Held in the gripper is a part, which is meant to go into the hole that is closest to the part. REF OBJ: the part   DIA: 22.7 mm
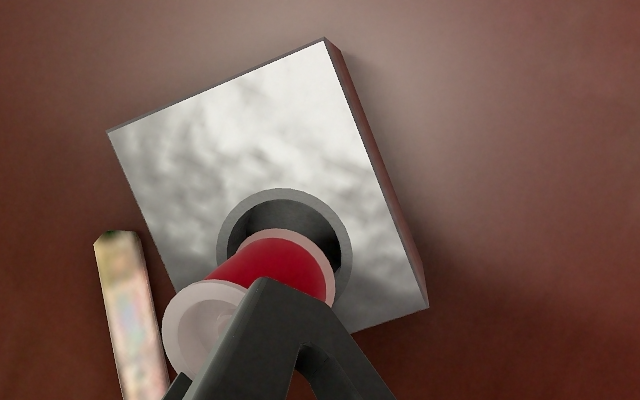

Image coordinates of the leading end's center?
(283, 279)
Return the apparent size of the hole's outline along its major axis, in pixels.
117
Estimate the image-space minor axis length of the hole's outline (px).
110
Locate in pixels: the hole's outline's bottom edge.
(284, 312)
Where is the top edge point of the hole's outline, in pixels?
(282, 199)
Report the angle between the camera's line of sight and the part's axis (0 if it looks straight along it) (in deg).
33
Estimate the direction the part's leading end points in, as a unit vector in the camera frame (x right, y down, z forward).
[0.32, -0.28, 0.91]
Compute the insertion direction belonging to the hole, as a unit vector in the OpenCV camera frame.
[0.13, -0.17, 0.98]
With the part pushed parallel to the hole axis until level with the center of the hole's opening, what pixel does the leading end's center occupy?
(288, 272)
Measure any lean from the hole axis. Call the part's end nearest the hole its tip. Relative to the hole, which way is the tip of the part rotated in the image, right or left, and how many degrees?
Right, 11 degrees
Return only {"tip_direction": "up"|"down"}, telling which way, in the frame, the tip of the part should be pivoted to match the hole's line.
{"tip_direction": "down"}
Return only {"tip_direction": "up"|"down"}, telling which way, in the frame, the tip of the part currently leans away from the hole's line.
{"tip_direction": "up"}
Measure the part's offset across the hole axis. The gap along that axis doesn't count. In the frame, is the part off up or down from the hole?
down
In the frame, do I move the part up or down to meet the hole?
up
